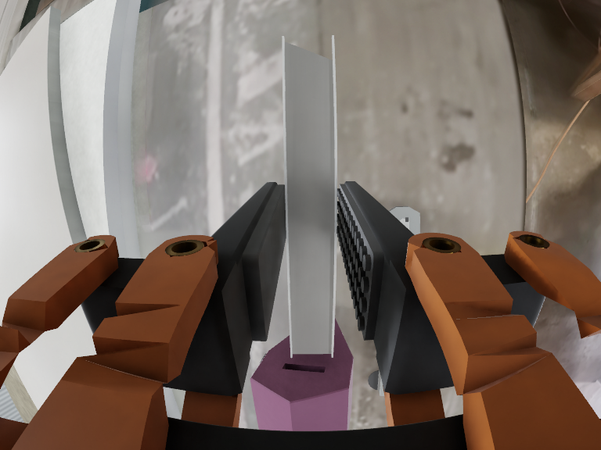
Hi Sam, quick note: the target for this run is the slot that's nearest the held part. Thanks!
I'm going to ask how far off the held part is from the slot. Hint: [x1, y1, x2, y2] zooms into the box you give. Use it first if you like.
[210, 170, 470, 430]
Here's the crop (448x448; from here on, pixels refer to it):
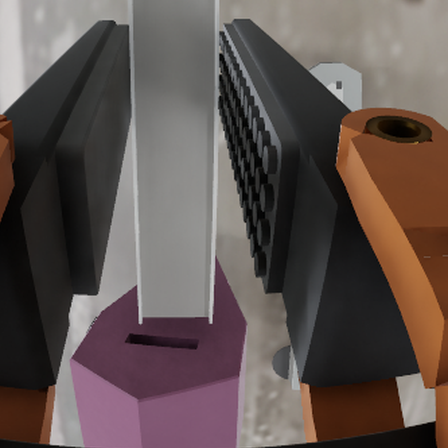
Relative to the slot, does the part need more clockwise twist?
Yes.
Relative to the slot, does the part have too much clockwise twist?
No.
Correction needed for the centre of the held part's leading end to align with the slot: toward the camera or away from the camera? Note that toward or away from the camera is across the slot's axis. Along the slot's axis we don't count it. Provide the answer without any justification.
away
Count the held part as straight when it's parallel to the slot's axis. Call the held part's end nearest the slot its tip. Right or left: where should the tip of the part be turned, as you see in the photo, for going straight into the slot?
right
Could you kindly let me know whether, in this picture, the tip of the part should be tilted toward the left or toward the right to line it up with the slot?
The tip should be tilted toward the right.
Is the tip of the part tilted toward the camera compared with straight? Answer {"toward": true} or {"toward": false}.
{"toward": false}
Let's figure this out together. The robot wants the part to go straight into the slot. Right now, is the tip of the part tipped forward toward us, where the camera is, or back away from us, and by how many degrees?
Back away from us, 6 degrees.
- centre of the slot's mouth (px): [162, 341]
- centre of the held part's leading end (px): [175, 319]
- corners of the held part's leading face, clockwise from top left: [139, 315], [211, 315], [212, 323], [139, 324]
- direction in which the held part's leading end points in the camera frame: [0.02, 0.97, 0.23]
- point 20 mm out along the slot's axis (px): [158, 281]
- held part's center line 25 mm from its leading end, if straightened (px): [172, 236]
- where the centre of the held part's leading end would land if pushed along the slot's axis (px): [176, 349]
